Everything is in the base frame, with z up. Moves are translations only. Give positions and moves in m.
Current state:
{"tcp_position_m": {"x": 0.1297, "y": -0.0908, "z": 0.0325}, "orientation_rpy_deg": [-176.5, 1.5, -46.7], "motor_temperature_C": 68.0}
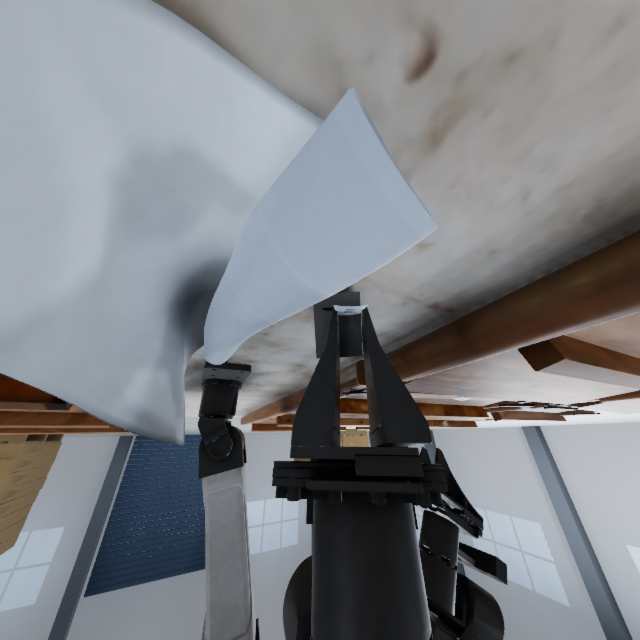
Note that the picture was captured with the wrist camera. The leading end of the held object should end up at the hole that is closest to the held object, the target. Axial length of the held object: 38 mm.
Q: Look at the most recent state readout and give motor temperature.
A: 68.0 C
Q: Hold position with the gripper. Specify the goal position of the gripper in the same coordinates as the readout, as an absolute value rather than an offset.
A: {"x": 0.1297, "y": -0.0908, "z": 0.0325}
